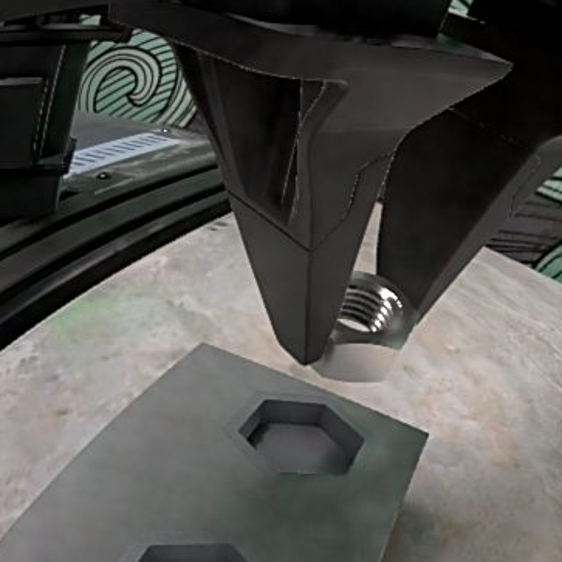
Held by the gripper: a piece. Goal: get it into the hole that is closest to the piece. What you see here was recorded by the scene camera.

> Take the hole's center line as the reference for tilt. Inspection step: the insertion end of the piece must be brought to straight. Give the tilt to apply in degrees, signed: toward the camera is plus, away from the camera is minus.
15°

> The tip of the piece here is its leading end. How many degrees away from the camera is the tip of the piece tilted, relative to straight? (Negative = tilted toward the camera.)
15°

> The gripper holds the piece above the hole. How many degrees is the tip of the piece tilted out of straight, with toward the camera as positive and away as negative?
-15°

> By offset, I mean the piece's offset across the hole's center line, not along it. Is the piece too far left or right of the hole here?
right

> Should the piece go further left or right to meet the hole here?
left

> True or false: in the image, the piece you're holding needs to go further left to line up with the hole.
True

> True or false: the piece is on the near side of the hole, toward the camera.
False
